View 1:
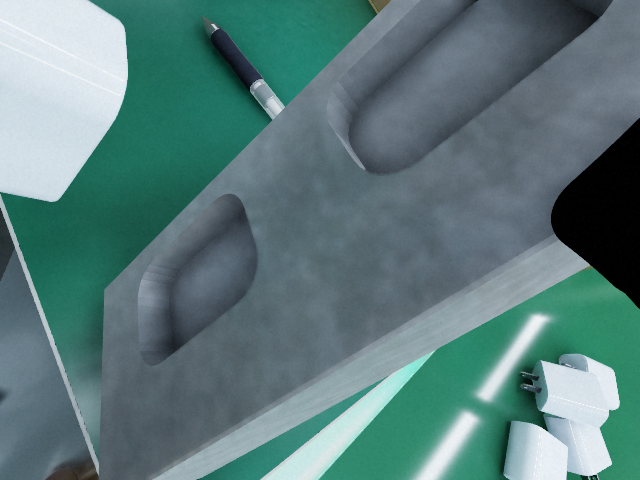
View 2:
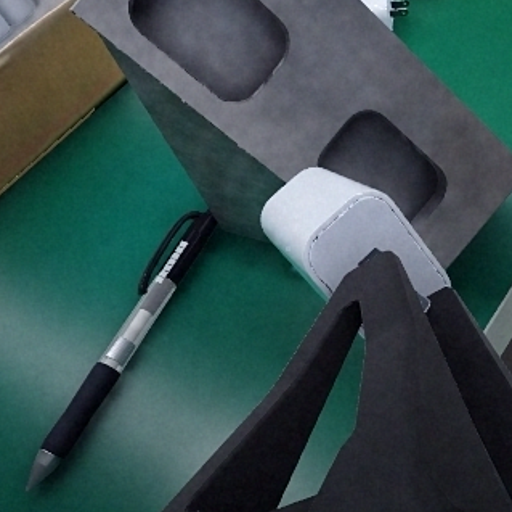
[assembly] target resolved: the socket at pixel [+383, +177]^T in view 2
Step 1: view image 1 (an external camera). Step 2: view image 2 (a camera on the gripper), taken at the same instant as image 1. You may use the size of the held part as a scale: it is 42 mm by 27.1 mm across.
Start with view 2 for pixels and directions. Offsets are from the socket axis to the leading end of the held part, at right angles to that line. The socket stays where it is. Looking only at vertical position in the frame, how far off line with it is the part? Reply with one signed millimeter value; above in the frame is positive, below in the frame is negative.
-11.7 mm
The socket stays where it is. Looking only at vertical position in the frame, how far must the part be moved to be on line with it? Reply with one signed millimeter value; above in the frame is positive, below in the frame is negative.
+11.7 mm
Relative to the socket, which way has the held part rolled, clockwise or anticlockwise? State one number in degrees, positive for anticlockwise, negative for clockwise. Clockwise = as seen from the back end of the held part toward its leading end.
-11
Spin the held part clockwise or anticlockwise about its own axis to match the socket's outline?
Anticlockwise
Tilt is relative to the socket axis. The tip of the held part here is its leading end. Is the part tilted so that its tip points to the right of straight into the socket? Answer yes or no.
no
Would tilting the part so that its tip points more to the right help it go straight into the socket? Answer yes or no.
yes
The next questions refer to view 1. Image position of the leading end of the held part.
[86, 118]
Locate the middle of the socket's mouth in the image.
[188, 277]
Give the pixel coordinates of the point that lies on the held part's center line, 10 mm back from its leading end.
[27, 95]
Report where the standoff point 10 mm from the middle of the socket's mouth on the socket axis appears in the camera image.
[152, 269]
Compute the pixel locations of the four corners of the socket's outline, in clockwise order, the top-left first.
[136, 276], [235, 180], [267, 279], [140, 378]
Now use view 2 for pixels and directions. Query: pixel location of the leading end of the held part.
[325, 235]
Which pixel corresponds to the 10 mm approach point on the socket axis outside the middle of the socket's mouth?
[391, 181]
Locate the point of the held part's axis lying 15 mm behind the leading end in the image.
[342, 247]
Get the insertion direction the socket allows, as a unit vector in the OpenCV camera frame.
[-0.25, -0.25, 0.93]
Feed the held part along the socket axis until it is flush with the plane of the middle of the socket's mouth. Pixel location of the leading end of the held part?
[309, 213]
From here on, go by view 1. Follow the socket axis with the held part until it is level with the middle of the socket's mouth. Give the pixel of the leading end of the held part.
[203, 180]
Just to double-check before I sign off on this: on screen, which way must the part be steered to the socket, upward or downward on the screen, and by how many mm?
Downward, 26.9 mm
